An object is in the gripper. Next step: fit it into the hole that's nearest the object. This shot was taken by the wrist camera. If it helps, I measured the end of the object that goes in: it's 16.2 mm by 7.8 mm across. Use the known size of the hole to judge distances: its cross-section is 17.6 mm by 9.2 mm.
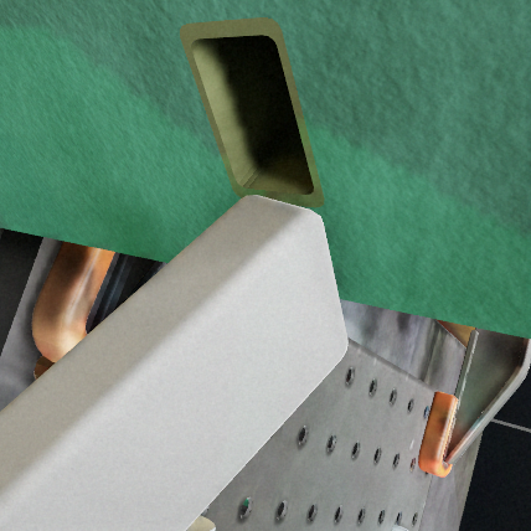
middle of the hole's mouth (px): (253, 120)
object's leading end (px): (307, 263)
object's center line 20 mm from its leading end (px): (147, 419)
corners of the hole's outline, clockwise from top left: (188, 39), (273, 34), (316, 195), (238, 187)
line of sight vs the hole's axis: 46 deg
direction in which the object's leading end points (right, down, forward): [0.72, -0.59, 0.37]
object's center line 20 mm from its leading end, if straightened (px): (188, 444)
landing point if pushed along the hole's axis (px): (350, 197)
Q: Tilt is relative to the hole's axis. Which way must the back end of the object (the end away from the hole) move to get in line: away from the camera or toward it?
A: Toward it
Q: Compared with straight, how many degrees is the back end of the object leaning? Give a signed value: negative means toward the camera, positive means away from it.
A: +8°
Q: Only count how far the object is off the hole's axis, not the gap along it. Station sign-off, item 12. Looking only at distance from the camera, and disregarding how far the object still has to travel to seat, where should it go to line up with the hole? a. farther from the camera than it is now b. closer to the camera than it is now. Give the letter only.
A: b
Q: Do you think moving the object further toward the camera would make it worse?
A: No
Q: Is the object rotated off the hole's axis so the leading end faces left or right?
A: right
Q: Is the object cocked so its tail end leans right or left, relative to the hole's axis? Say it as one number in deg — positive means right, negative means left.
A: -10
